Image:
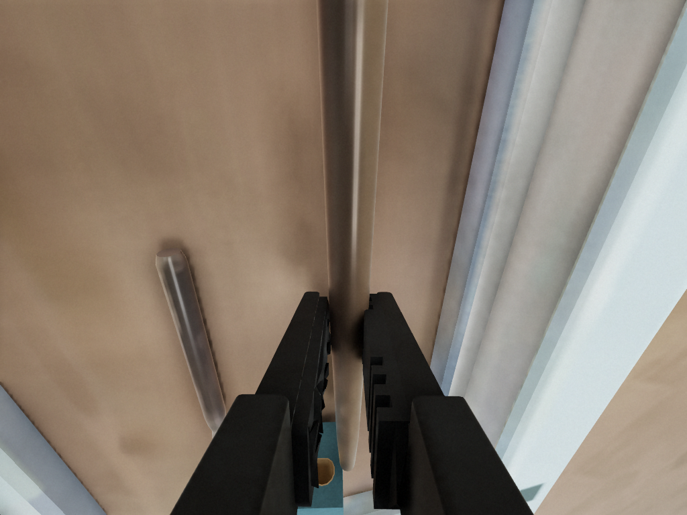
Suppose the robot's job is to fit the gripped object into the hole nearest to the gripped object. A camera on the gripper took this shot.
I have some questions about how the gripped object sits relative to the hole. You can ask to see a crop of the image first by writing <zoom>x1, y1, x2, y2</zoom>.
<zoom>300, 405, 410, 515</zoom>
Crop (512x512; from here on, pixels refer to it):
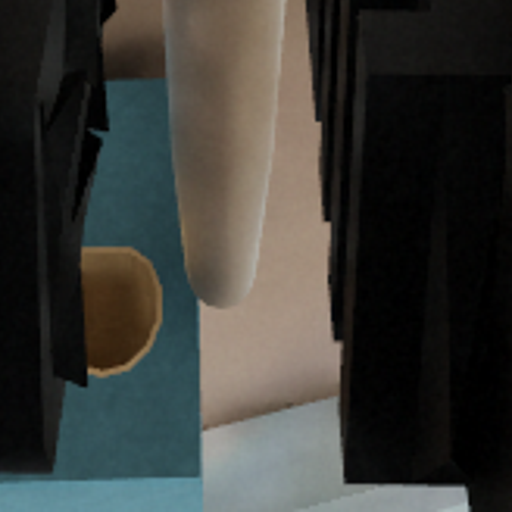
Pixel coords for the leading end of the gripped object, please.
(220,274)
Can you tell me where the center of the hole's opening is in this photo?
(103,305)
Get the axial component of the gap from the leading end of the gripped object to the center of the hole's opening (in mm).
4
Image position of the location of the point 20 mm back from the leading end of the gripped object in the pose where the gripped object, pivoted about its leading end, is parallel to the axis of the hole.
(222,124)
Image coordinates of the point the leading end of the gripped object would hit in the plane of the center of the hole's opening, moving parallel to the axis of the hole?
(220,301)
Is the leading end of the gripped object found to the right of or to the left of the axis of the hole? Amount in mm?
10 mm right
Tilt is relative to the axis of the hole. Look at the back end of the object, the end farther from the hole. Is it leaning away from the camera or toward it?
Toward it
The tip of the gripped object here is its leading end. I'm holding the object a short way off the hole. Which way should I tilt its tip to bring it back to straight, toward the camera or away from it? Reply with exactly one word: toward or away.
toward
